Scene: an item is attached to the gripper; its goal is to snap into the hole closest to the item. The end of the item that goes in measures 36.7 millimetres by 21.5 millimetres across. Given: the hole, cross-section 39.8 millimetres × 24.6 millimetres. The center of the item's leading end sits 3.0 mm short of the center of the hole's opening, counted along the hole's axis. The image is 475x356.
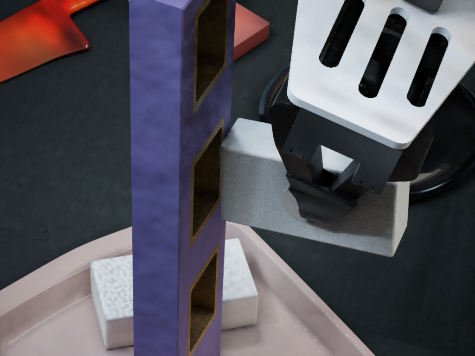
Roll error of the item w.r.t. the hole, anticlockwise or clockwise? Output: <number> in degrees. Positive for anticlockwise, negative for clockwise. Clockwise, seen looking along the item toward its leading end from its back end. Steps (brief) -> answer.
Across its leading end, its midline runs from (228, 131) to (230, 205)
Matched to the hole, that would run from (226, 134) to (231, 202)
So it's rolled about 6° clockwise
Answer: -6

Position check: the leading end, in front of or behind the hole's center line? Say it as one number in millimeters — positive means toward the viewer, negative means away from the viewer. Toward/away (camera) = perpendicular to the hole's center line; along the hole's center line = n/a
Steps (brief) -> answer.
Leading end at (229, 168), hole at (207, 182)
Gap along the axis ≈ 3.0 mm
Pushed straight in, it lands at (222, 166)
Its miss has a component of 9.0 px away from the viewer
Scale that way ≈ 0.72 px/mm
Offset = 9.0 / 0.72 = 12.5 mm
Answer: -12.5

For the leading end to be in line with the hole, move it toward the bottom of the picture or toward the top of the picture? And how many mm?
7.9 mm down

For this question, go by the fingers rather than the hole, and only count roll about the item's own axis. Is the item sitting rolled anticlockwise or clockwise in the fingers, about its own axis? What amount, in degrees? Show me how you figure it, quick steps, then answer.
Across its leading end, its midline runs from (228, 131) to (230, 205)
Square in the fingers, that would run from (226, 135) to (232, 201)
So it's rolled about 7° clockwise
Answer: 7° clockwise

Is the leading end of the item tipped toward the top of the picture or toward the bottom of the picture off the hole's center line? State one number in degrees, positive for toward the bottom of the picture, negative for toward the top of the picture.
7
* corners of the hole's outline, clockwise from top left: (221, 125), (218, 198), (192, 238), (194, 166)
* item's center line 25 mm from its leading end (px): (289, 181)
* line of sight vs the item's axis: 73°
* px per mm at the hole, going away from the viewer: 0.7
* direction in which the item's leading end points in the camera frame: [-0.94, -0.20, 0.28]
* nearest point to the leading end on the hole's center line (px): (214, 185)
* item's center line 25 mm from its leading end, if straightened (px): (287, 188)
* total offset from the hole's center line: 14.8 mm
